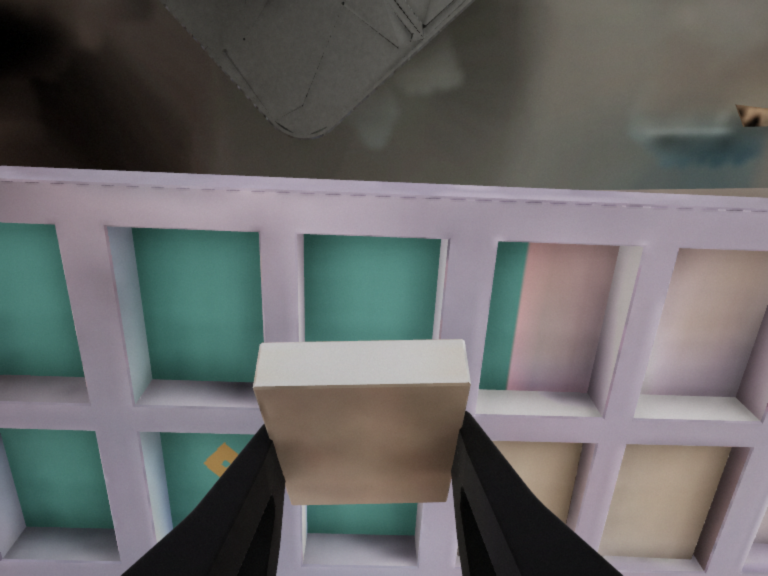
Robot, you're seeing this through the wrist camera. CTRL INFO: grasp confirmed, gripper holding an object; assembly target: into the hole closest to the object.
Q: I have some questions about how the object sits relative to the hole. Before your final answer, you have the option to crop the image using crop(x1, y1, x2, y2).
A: crop(60, 126, 510, 576)
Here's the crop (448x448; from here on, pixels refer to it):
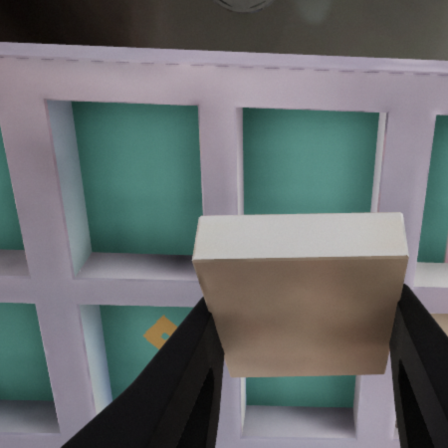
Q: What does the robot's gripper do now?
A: Tilt the object's back end 25° toward the camera, pivoting on its leading end. Turn it 3° clockwise, as seen from its back end. Then guide it straight in.
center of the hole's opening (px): (307, 203)
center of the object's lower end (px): (304, 284)
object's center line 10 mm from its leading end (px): (304, 328)
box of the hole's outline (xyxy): [234, 106, 387, 287]
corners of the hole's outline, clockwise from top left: (234, 106), (387, 112), (370, 287), (238, 283)
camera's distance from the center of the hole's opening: 15.9 cm
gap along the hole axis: 41 mm
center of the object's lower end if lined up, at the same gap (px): (305, 289)
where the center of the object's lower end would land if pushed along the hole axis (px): (307, 199)
